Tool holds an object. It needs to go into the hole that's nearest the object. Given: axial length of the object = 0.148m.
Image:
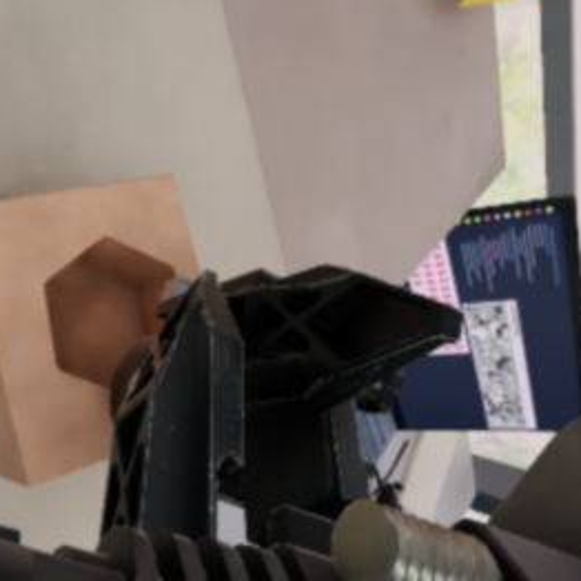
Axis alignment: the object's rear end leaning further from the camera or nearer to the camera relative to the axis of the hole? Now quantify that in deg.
0°
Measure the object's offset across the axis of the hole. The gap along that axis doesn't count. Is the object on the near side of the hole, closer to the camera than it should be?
No
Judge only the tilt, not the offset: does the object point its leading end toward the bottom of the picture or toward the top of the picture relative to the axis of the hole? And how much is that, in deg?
Down, 1°
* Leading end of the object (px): [169, 400]
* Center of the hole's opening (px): [119, 315]
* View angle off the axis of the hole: 23°
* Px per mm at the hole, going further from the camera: 2.5
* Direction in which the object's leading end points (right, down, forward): [-0.42, 0.22, 0.88]
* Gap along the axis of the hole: 2.8 mm
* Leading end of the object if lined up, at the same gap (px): [122, 314]
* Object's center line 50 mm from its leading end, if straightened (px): [243, 396]
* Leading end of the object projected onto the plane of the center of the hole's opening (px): [166, 400]
